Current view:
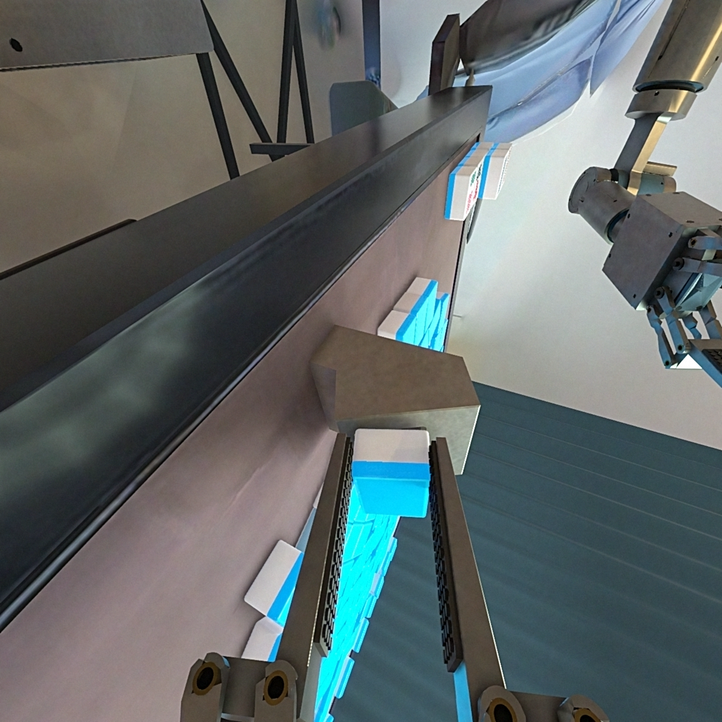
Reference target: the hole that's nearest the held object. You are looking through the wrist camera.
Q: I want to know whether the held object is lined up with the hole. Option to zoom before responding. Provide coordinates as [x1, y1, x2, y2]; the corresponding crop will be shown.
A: [340, 360, 490, 510]
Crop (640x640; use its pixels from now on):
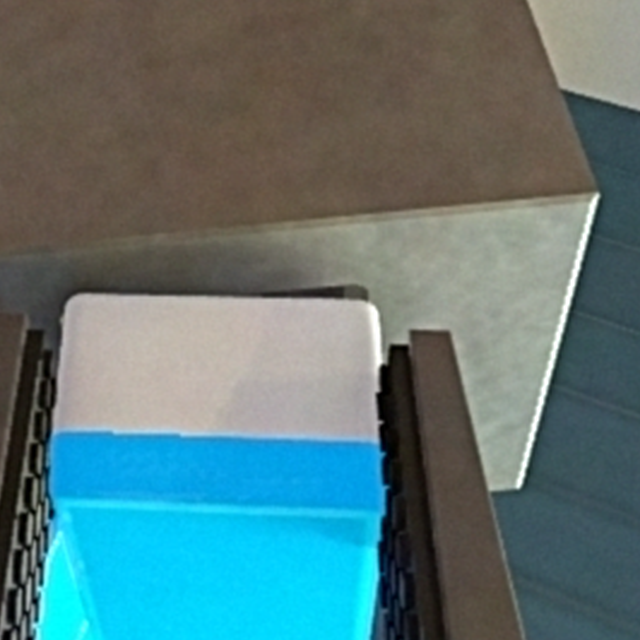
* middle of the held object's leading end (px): (225, 399)
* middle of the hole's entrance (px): (222, 400)
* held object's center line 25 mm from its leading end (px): (221, 595)
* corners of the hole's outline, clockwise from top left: (58, 311), (369, 282), (358, 473), (105, 493)
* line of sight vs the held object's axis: 62°
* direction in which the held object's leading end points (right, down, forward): [0.09, -0.72, 0.69]
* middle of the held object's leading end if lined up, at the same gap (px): (225, 419)
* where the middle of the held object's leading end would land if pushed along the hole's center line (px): (223, 379)
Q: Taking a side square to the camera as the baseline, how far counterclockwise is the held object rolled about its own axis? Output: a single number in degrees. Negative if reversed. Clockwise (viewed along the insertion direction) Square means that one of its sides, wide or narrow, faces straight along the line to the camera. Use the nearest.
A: 2
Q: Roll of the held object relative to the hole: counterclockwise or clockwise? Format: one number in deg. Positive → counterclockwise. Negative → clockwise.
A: -1
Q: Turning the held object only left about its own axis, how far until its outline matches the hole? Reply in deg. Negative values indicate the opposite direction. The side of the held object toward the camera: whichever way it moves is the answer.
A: 1
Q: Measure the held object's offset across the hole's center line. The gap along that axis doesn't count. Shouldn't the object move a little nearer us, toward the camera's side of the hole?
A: No
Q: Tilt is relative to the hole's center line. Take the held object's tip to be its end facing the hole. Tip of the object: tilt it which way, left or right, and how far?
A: 7° to the left
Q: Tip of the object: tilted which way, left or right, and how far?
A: 7° to the right
